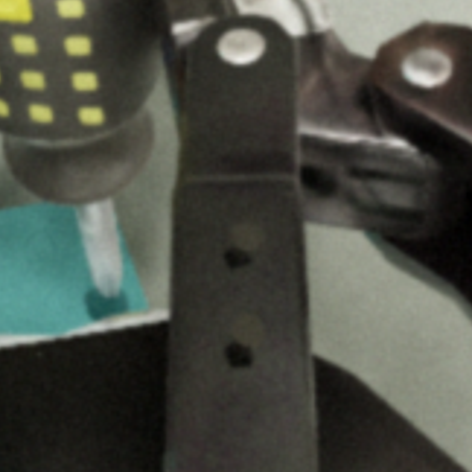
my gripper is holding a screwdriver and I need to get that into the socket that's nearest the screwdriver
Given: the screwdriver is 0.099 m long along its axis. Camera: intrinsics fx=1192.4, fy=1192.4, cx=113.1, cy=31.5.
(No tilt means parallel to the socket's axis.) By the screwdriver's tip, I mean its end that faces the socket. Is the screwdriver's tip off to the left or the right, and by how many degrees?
The right, 11.3°
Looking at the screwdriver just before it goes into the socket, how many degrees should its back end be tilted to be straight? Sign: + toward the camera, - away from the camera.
-3.5°
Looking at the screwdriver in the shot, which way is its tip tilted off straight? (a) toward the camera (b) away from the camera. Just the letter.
b
